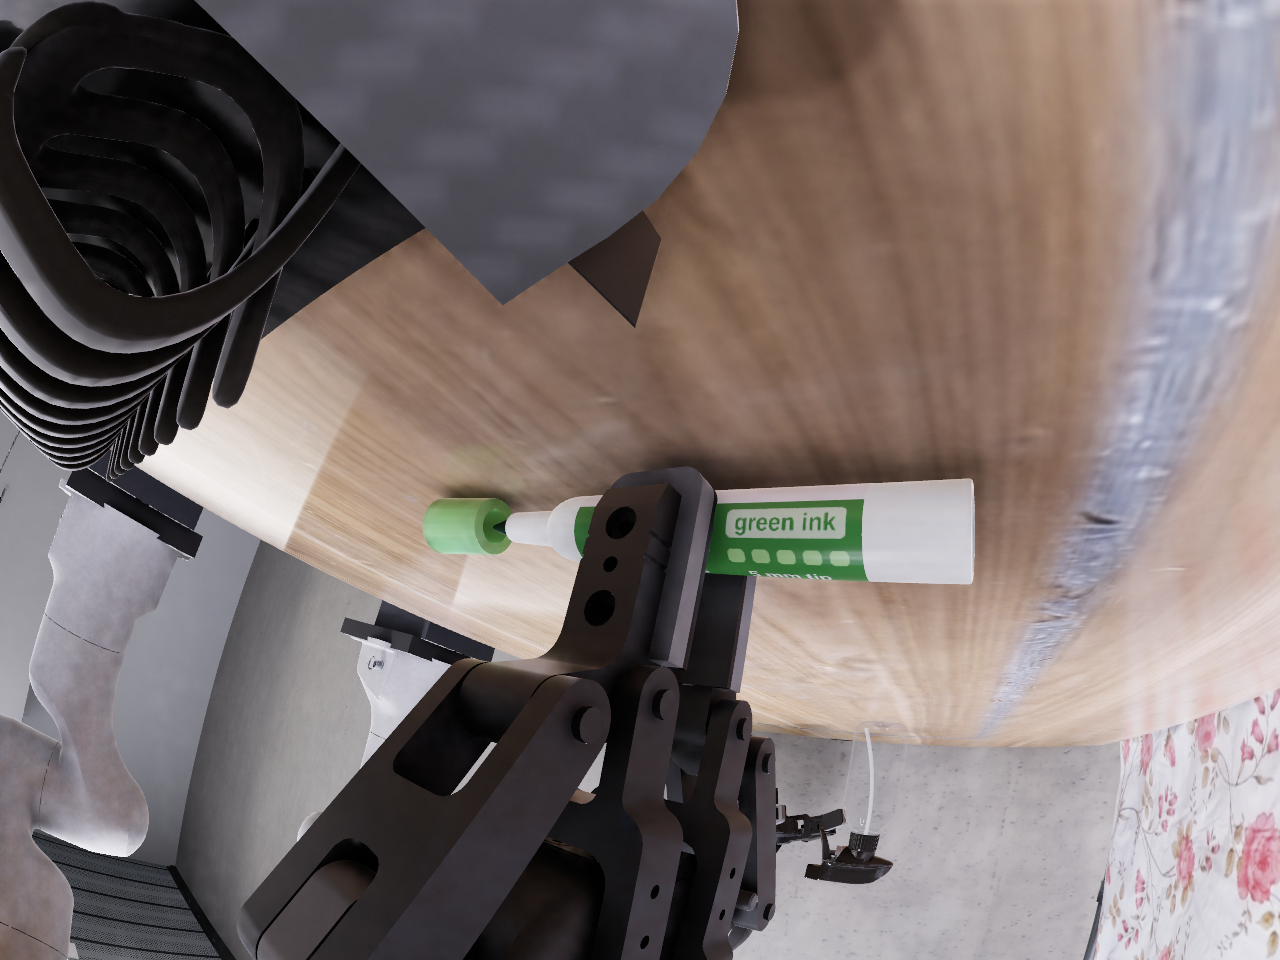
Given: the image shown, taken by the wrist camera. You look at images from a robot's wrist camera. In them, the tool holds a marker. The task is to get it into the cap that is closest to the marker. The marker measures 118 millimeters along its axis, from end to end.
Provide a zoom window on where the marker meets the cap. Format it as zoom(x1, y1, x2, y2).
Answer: zoom(470, 420, 630, 580)
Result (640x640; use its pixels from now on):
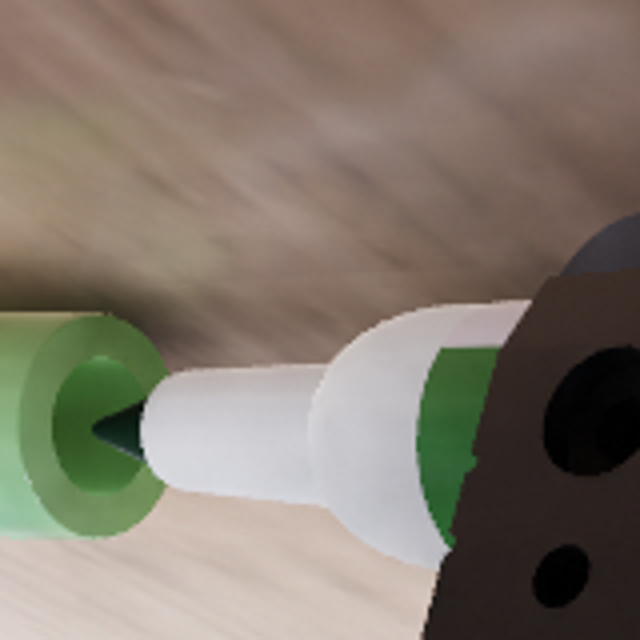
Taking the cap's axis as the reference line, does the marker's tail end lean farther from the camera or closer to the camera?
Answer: closer
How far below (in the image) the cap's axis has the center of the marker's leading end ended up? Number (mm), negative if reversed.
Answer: +0.2
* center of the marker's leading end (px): (108, 429)
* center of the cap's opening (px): (102, 426)
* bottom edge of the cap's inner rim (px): (101, 496)
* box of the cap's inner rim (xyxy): [51, 357, 150, 495]
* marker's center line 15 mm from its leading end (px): (258, 433)
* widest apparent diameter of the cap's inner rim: 138 px
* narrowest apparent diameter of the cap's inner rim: 99 px
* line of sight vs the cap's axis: 44 deg
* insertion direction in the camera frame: [-0.85, 0.05, 0.52]
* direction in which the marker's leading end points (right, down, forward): [-0.82, 0.04, 0.57]
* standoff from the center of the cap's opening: 1.1 mm
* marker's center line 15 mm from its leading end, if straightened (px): (268, 430)
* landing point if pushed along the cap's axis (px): (97, 428)
